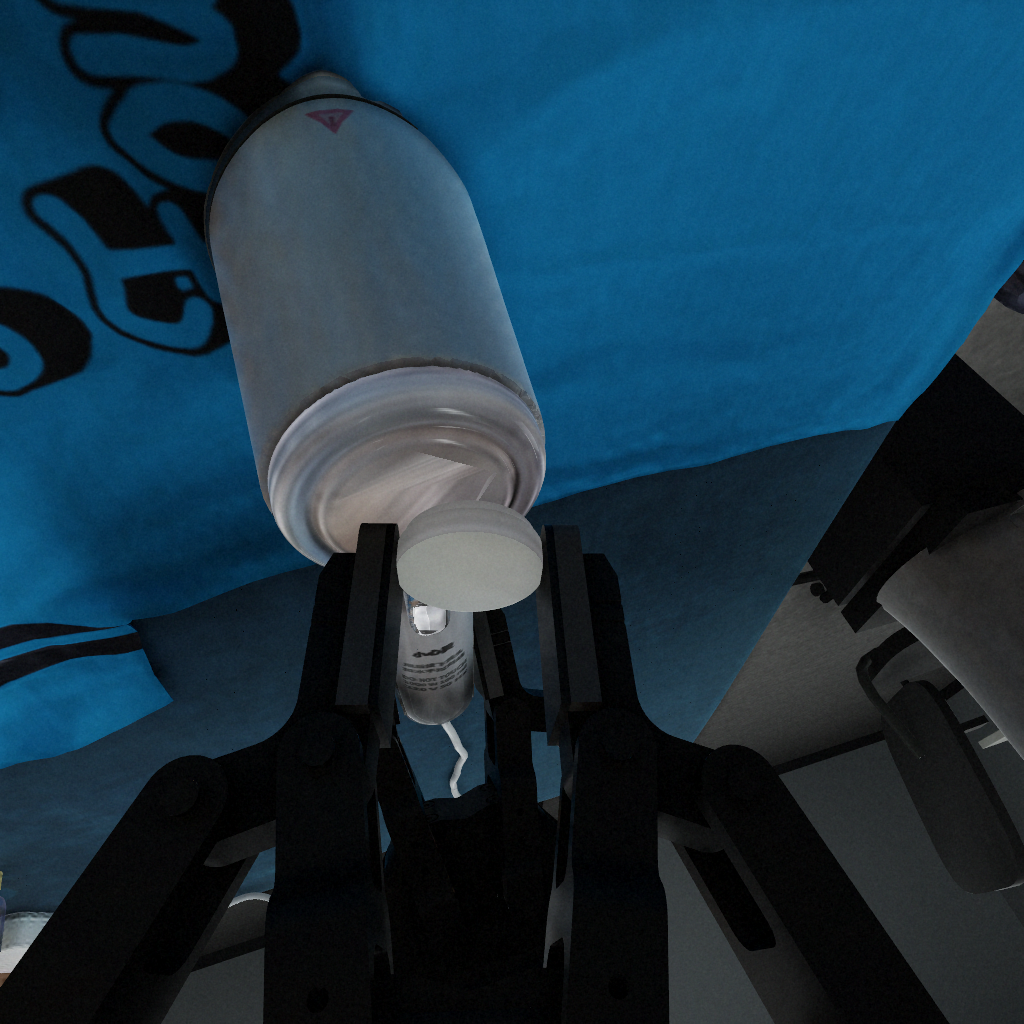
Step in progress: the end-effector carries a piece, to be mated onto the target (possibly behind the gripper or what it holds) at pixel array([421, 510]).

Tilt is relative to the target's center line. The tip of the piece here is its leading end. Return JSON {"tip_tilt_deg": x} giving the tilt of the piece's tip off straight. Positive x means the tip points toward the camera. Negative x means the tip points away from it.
{"tip_tilt_deg": -2}
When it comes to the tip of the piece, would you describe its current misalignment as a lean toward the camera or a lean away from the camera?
Away
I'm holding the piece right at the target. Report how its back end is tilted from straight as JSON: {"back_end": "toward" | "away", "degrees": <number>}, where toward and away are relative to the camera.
{"back_end": "toward", "degrees": 2}
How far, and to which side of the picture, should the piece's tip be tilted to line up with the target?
15° to the left
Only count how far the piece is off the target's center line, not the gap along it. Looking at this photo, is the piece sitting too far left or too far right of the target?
It's sitting too far right.
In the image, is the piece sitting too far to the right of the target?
Yes
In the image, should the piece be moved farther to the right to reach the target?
No
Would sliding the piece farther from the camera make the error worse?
Yes
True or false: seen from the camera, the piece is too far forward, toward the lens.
False
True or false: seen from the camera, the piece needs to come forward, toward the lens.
True
